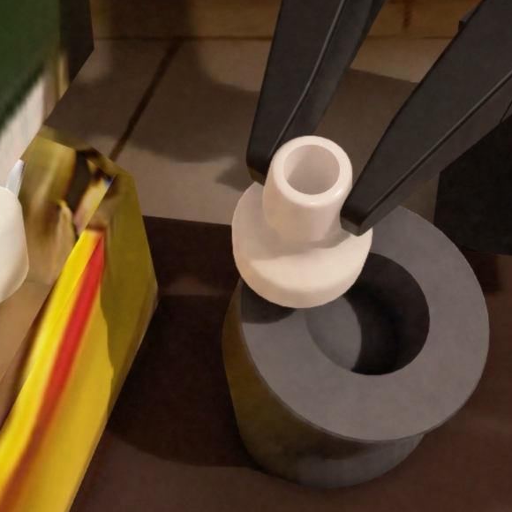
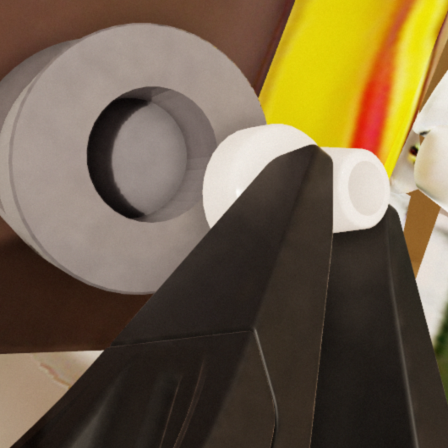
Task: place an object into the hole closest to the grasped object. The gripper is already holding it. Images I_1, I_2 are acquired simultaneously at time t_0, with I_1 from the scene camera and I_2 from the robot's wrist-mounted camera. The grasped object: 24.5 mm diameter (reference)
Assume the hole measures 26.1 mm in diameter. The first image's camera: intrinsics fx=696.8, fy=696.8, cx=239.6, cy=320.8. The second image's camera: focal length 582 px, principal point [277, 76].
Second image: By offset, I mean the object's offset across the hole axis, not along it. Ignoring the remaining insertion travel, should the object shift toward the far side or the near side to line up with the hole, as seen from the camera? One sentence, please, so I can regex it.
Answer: It should shift toward the near side.
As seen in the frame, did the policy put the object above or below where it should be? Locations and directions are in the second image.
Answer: Below
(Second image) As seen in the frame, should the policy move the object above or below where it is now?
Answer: Above
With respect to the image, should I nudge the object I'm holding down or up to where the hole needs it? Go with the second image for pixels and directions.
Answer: up
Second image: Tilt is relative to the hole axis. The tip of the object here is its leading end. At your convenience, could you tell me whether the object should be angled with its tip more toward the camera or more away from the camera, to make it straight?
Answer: Away
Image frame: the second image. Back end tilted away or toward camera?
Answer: away
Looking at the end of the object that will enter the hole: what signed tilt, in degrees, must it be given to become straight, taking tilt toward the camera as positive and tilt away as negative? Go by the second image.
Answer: -10°
